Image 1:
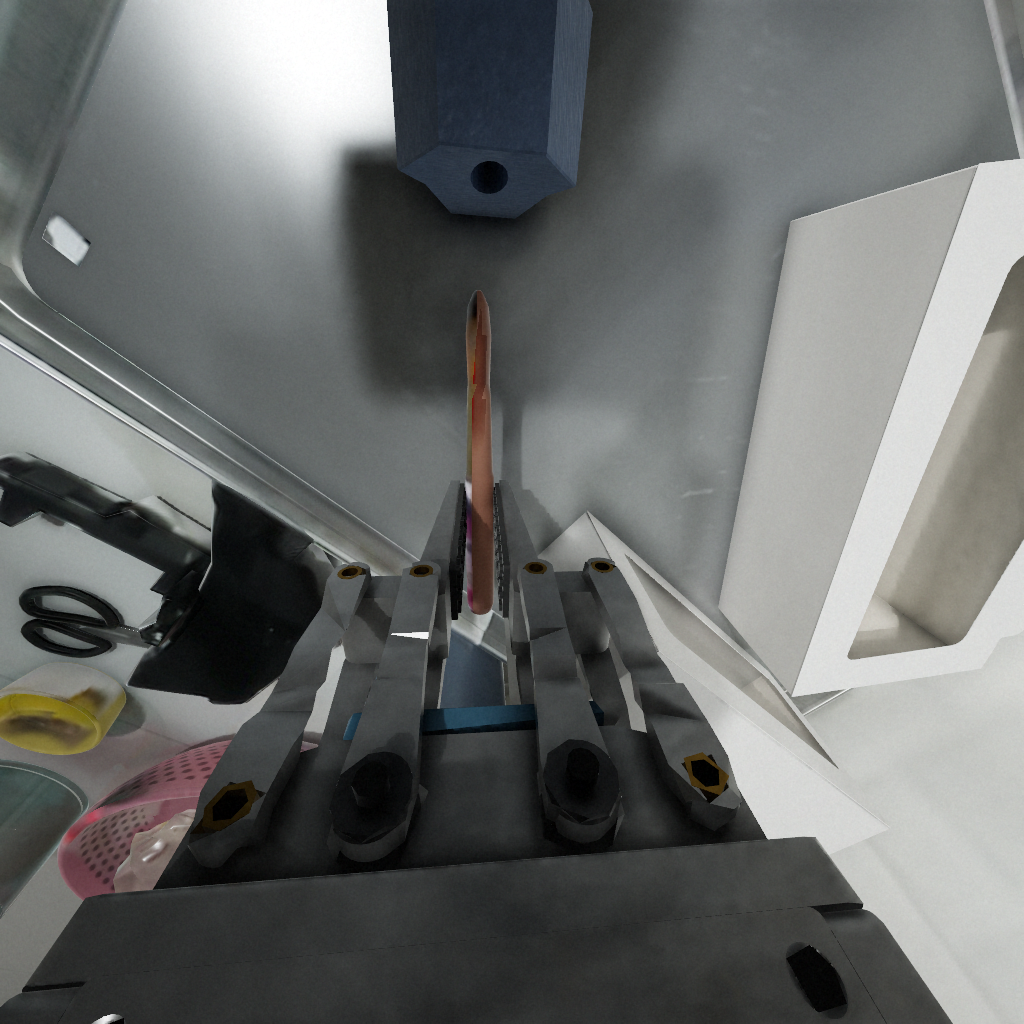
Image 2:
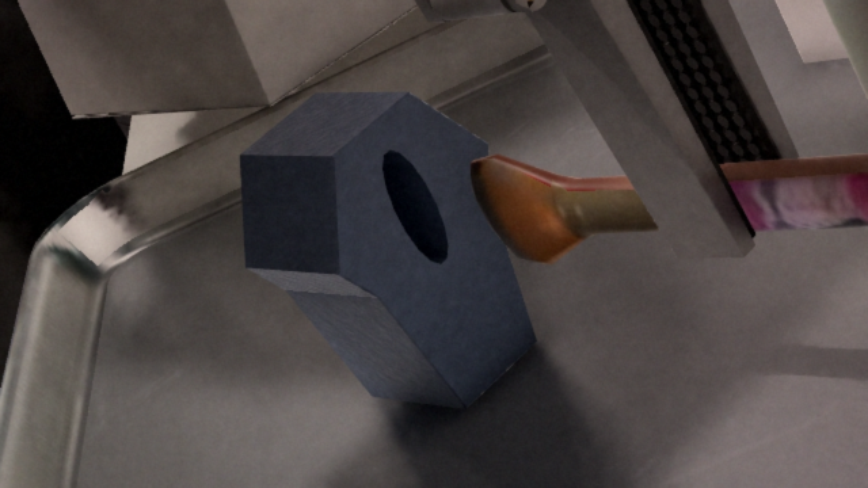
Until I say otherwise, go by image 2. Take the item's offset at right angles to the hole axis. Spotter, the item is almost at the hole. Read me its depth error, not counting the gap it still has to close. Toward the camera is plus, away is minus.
+4 mm
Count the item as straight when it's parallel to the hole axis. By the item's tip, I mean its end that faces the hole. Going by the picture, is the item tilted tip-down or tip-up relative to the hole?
tip-down
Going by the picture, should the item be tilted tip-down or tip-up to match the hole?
tip-up
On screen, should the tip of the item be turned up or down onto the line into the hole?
up
